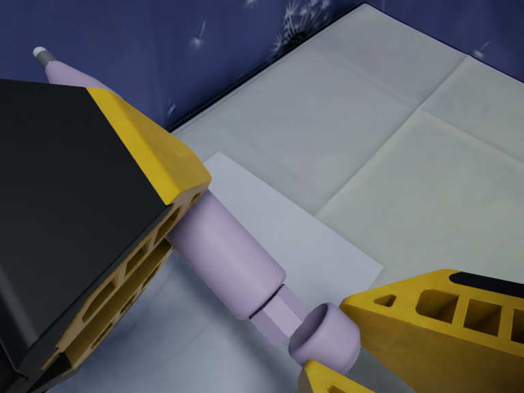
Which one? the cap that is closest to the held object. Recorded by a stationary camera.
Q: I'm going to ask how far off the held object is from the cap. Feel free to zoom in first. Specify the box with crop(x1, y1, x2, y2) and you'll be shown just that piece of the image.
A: crop(120, 163, 350, 393)
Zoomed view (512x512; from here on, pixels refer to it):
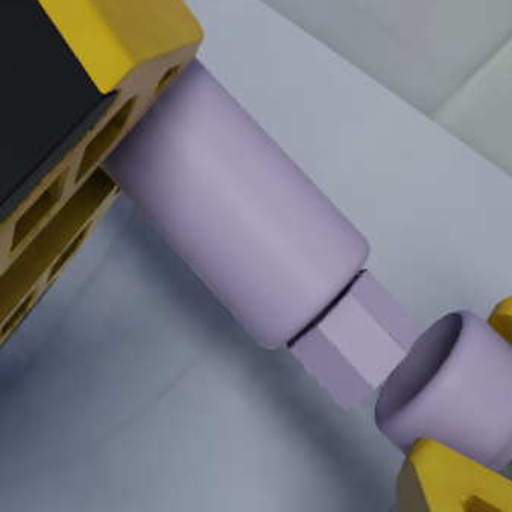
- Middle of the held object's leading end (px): (380, 366)
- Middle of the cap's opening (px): (419, 362)
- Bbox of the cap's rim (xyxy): [377, 313, 463, 415]
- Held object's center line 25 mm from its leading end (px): (262, 237)
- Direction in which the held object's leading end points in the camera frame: [0.69, 0.72, -0.12]
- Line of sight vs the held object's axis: 78°
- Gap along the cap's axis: 0.0038 m
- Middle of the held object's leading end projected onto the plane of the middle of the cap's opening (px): (399, 384)

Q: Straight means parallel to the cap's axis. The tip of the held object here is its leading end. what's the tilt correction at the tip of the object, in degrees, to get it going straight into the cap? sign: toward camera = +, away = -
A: -2°

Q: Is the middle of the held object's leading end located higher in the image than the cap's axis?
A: No

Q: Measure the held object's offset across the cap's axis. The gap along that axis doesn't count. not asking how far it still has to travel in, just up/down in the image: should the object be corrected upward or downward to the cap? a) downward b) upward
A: b
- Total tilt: 5°
